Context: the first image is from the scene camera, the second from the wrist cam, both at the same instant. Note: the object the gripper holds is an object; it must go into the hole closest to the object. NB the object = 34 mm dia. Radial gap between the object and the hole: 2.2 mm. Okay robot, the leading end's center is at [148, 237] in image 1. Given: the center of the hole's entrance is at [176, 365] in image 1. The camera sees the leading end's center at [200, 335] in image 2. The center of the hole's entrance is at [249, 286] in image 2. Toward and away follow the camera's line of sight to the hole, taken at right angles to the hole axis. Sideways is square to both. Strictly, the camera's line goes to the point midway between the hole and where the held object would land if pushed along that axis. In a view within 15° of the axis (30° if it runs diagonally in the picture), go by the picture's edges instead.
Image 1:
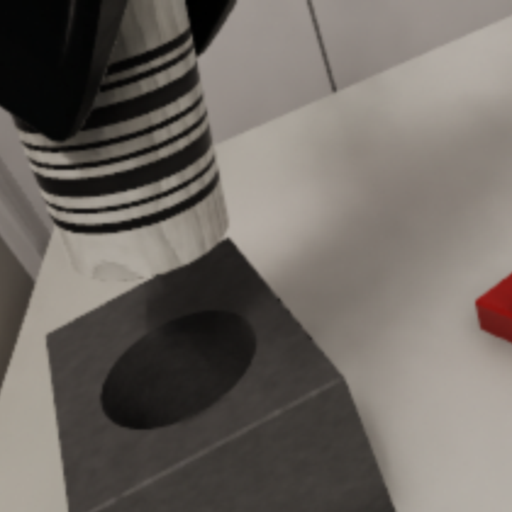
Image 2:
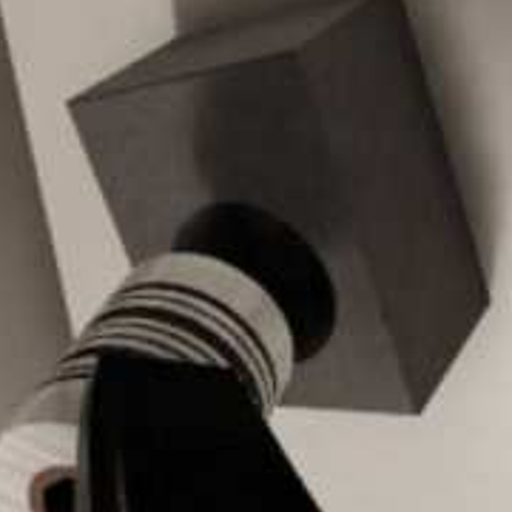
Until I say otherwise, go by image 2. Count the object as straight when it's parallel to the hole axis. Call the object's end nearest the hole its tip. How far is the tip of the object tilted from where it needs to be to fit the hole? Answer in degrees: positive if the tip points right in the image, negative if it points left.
-9°

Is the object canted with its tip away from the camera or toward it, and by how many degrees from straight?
Tip away from the camera, 8°

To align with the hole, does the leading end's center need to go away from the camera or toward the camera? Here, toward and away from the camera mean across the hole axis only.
away

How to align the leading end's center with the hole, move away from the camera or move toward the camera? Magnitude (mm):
9.8 mm away
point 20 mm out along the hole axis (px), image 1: [135, 296]
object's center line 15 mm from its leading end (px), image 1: [127, 167]
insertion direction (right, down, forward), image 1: [0.38, 0.70, 0.61]
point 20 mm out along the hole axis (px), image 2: [198, 337]
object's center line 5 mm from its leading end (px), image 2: [190, 351]
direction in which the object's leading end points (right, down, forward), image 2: [0.41, -0.45, 0.79]
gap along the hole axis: 27.7 mm
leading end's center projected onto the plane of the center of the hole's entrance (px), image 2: [274, 261]
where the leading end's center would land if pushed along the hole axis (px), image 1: [202, 337]

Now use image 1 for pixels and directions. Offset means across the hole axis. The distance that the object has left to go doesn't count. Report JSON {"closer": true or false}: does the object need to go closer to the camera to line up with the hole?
{"closer": true}

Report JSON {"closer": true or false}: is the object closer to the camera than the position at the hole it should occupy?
{"closer": false}

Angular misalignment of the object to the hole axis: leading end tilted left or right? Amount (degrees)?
11° left

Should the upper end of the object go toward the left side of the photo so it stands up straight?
Yes
